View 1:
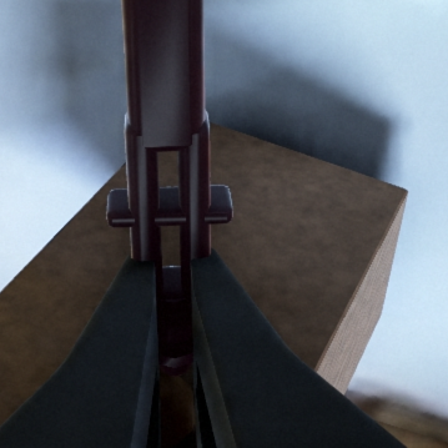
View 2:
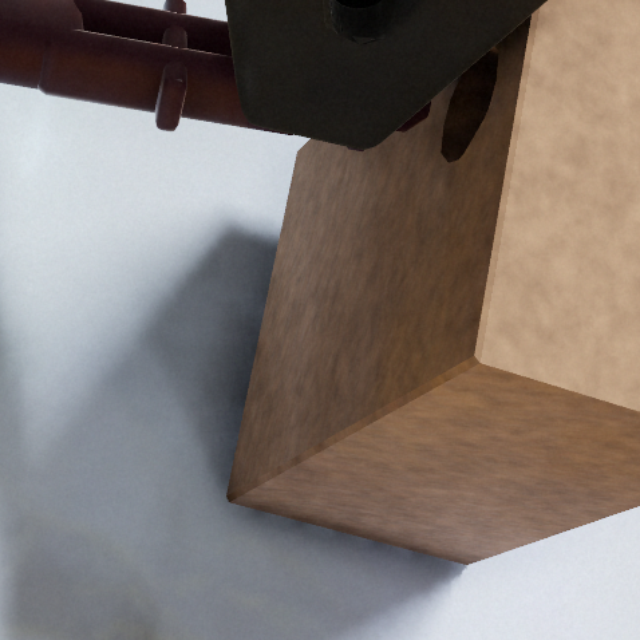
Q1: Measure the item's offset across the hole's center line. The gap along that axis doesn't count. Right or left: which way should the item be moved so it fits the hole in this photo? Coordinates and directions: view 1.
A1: left
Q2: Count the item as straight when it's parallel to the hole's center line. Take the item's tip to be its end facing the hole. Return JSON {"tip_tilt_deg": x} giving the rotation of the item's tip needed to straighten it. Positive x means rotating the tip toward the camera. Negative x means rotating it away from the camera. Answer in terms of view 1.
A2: {"tip_tilt_deg": -10}
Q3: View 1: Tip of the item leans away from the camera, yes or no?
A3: No
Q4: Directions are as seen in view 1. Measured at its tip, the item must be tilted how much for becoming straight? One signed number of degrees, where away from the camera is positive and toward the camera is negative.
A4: +10°
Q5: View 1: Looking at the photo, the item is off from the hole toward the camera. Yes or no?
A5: No
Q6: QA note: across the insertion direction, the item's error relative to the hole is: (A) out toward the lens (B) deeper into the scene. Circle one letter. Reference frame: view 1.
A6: B
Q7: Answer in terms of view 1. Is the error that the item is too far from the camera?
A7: Yes
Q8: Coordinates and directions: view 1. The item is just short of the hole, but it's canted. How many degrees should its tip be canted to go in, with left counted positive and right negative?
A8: +2°
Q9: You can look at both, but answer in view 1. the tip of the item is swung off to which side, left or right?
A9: right
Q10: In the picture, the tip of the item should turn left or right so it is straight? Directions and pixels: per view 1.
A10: left
